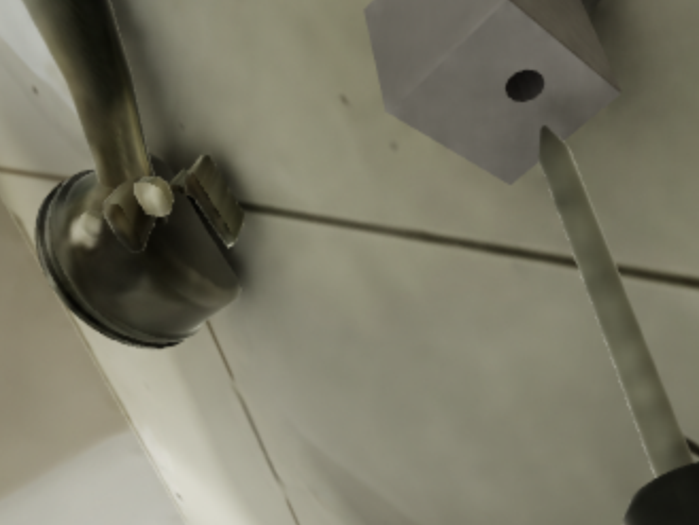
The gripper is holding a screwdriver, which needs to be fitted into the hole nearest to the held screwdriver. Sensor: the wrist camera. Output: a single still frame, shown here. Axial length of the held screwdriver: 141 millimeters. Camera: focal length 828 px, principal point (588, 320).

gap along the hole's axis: 6.7 mm
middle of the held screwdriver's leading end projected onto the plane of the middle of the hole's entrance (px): (533, 99)
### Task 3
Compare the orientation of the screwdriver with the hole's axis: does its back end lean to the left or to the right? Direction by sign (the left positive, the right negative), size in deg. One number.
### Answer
-1
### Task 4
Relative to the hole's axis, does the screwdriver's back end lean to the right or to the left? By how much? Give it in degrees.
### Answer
1 degree right
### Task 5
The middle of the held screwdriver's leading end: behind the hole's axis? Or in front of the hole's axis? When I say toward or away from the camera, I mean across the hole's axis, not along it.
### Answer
behind
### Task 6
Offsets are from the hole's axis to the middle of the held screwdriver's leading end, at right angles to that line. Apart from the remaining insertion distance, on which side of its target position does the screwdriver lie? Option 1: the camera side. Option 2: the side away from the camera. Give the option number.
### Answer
2
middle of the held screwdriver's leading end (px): (544, 128)
